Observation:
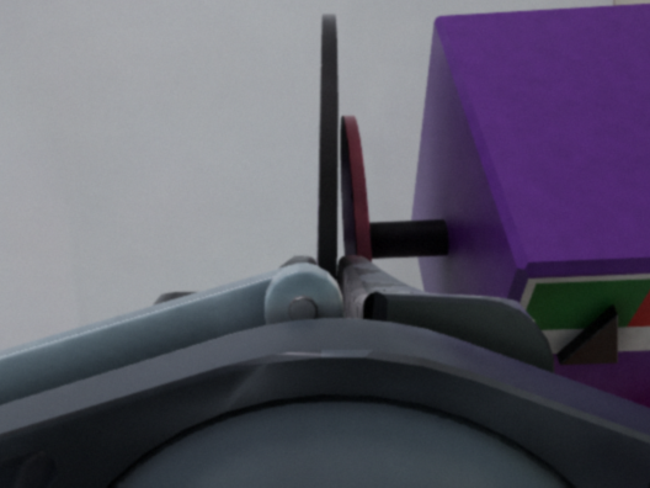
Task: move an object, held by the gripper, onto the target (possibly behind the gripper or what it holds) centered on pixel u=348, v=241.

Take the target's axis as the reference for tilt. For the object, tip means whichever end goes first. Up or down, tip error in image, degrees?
Down 4°
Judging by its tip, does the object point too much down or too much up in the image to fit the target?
down
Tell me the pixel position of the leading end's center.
[329, 242]
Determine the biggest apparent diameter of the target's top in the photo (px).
263
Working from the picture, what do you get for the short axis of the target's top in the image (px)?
12
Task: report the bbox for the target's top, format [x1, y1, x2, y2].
[339, 115, 359, 378]
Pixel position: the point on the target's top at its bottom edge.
[356, 375]
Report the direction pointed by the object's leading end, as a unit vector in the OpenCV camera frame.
[1.00, 0.02, -0.05]
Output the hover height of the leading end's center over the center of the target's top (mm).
6
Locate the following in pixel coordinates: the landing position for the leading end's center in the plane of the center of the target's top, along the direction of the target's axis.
[348, 241]
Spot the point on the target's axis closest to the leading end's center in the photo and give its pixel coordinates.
[329, 242]
